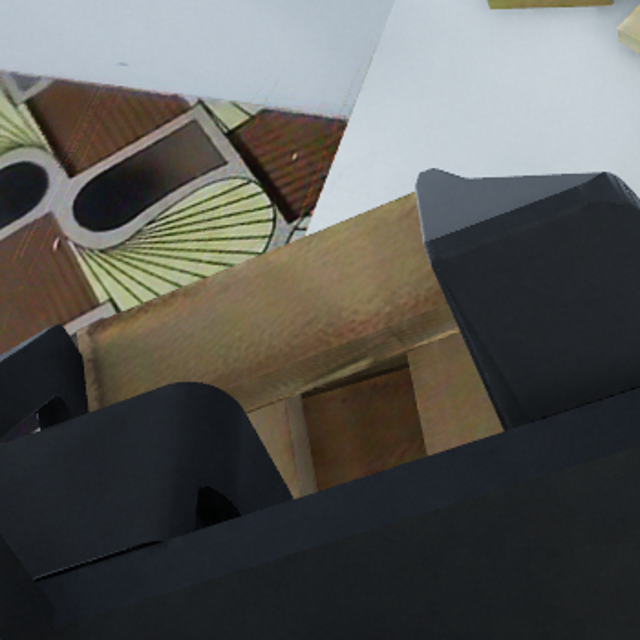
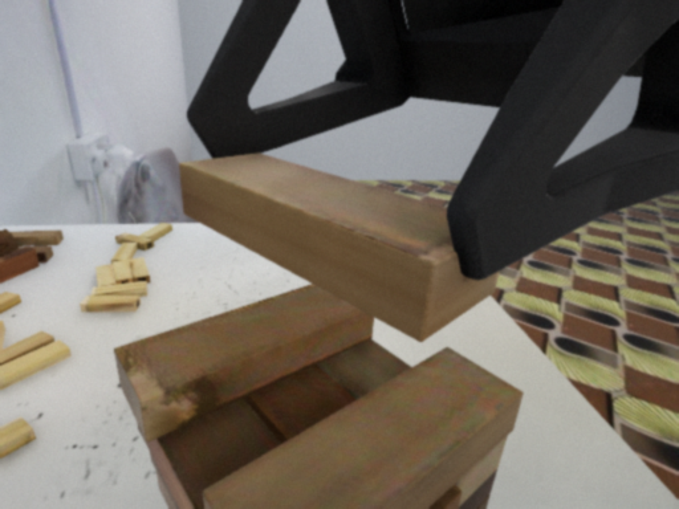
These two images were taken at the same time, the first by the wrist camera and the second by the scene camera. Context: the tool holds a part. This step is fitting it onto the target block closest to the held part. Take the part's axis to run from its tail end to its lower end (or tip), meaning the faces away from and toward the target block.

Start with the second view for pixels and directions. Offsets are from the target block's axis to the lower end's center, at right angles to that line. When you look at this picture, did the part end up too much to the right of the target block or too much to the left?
left

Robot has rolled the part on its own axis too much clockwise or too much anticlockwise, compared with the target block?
anticlockwise

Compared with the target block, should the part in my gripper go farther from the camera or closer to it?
It should go farther from the camera.
